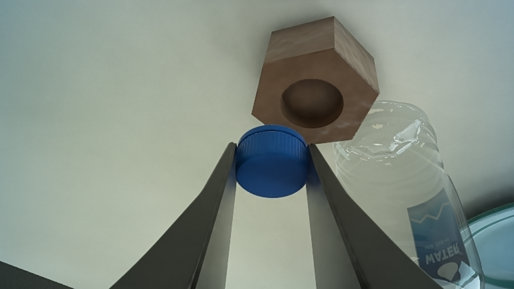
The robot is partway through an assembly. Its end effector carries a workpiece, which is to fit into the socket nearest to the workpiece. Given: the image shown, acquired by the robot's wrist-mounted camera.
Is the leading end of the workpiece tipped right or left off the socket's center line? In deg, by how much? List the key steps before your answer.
Leading end at (272, 150)
10 mm back along its center line: (271, 168)
If it were straight, that would be at (269, 167)
The difference has a component of 2.5 px right
At about 2.44 px/mm, that's 2.5 / 2.44 = 1.0 mm
Its rear end leans asin(1.0 / 10) = 6° that way, so its leading end points left
=> Left, 6°
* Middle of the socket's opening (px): (311, 105)
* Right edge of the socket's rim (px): (343, 108)
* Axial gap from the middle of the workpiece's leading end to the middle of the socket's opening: 33.4 mm
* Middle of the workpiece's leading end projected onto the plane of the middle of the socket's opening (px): (280, 102)
